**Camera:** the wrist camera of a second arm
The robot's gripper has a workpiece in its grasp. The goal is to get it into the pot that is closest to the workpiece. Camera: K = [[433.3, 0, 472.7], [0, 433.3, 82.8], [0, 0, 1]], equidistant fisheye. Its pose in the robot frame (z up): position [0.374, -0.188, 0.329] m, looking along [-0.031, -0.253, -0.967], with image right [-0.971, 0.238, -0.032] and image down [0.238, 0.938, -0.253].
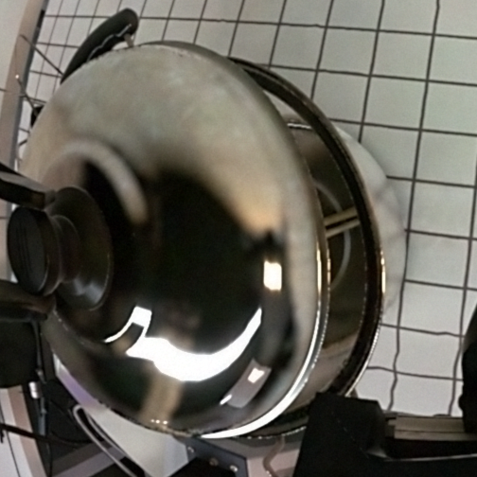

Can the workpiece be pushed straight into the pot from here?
Not yet. Shift the workpiece 7.9 mm down in the image and 12.2 mm closer to the camera. Then push it straight in.
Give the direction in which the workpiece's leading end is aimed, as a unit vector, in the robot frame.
[0.02, -0.01, -1.00]
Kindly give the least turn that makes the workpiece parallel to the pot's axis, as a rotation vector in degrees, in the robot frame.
[1, 1, 0]
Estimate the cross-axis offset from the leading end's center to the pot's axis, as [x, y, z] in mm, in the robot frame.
[-12.2, 7.9, 0.0]
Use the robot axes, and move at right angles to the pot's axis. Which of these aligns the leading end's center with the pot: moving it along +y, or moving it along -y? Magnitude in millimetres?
+y, 7.9 mm
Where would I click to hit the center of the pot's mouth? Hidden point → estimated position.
(189, 253)
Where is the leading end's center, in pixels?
(142, 243)
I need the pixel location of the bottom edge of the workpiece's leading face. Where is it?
(197, 435)
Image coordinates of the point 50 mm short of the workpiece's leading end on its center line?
(71, 248)
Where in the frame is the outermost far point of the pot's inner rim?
(79, 261)
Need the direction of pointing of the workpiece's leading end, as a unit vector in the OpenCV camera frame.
[0.01, 0.25, 0.97]
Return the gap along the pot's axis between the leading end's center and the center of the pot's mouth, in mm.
25.3 mm
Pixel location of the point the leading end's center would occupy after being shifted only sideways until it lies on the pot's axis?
(160, 257)
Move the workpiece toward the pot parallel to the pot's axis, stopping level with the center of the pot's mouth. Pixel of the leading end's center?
(172, 241)
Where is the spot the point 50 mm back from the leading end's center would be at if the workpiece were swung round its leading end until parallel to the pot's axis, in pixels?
(70, 247)
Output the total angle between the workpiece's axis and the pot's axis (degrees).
1°
